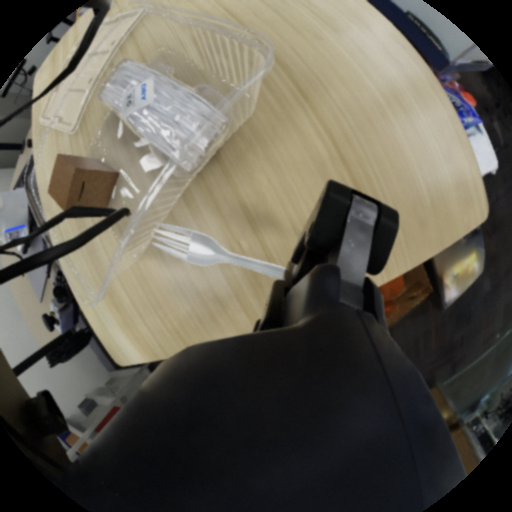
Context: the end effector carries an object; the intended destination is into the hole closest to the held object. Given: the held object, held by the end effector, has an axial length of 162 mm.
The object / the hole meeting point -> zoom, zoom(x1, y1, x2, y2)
zoom(60, 60, 300, 300)
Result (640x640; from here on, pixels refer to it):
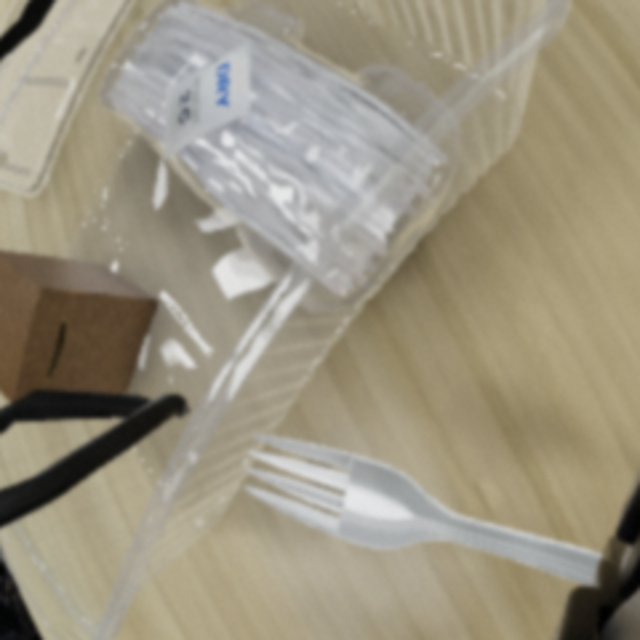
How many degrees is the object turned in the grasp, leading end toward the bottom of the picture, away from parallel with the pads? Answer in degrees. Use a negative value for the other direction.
+1
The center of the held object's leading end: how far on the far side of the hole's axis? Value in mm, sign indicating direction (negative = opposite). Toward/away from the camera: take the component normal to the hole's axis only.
-14
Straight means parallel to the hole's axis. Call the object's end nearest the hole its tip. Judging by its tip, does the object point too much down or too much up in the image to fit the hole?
down
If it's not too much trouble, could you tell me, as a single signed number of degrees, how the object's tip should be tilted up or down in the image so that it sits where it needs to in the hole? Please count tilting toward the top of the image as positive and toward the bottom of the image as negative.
+14°
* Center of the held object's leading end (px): [247, 460]
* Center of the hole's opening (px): [58, 350]
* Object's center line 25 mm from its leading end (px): [314, 483]
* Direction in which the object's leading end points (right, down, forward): [-0.95, -0.31, 0.00]
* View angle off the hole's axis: 40°
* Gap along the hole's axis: 124 mm
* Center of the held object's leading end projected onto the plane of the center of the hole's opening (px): [57, 314]
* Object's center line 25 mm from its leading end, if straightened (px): [306, 502]
